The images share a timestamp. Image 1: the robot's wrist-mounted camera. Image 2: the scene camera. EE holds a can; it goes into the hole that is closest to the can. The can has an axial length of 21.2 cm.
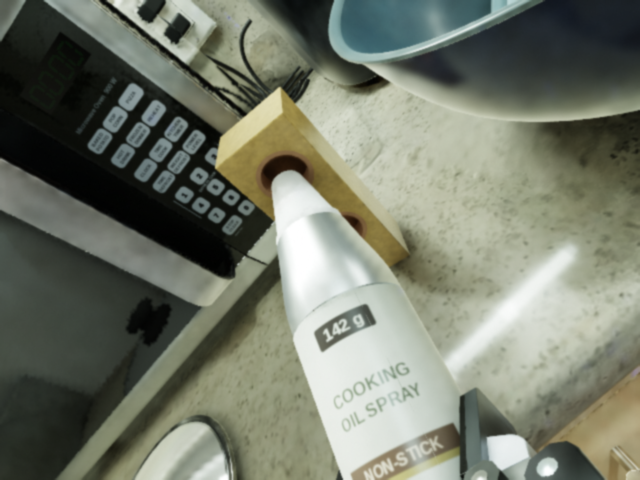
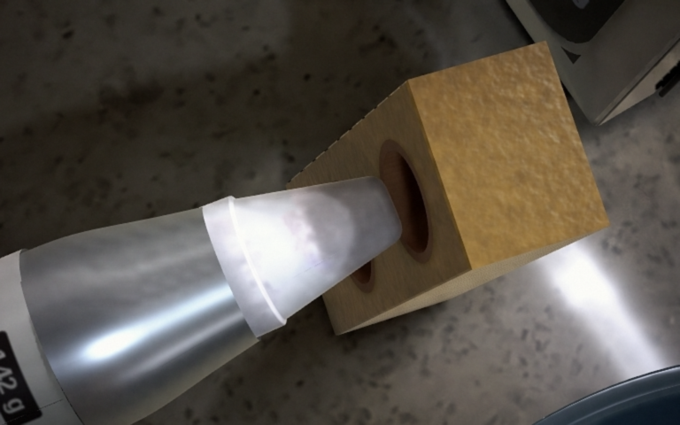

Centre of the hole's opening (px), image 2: [405, 201]
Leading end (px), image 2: [393, 204]

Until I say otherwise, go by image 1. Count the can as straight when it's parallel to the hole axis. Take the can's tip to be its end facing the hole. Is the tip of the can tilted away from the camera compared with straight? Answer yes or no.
no
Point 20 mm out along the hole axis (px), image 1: [286, 195]

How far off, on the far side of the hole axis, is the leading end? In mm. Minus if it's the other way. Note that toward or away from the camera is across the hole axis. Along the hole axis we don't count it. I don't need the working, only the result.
0.4

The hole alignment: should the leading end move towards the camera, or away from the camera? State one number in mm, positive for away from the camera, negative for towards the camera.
-0.4
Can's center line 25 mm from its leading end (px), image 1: [300, 211]
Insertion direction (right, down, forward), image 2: [0.91, -0.28, 0.29]

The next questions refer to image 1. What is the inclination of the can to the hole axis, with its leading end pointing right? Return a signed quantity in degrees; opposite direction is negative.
-15

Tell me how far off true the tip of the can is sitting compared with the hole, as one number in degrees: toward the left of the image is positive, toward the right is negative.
15°
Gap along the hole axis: 3.2 mm
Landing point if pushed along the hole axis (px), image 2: [405, 201]
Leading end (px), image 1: [285, 179]

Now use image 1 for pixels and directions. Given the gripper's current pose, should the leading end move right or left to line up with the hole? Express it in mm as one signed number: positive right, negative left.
-0.1
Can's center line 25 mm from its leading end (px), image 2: [304, 241]
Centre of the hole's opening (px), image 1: [285, 176]
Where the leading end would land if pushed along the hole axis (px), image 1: [285, 177]
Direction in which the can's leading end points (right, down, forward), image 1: [-0.35, -0.75, 0.56]
